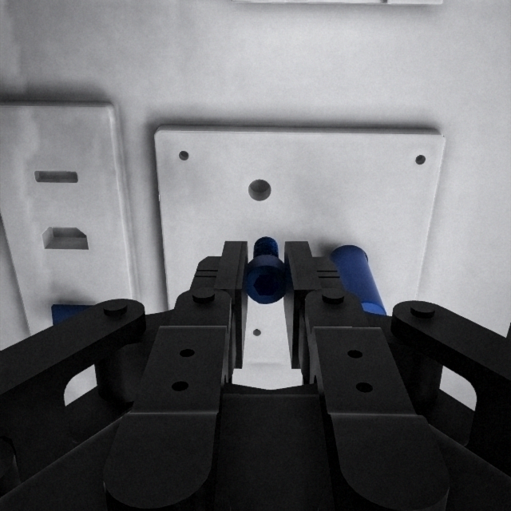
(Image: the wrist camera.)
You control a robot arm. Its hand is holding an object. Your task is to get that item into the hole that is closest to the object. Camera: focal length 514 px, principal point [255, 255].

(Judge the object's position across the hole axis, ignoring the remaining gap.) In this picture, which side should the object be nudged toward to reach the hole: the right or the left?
It should be nudged toward the left.

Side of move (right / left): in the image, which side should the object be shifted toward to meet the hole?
Left

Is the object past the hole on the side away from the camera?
Yes

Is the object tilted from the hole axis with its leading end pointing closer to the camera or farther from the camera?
farther

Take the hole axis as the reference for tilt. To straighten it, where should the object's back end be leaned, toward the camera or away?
It should be leaned away from the camera.
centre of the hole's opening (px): [259, 190]
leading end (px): [265, 247]
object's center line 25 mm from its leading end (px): [266, 280]
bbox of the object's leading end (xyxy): [253, 236, 278, 258]
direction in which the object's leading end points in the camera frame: [0.01, -0.40, 0.92]
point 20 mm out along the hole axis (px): [259, 210]
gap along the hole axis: 35.6 mm
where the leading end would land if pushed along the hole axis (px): [265, 206]
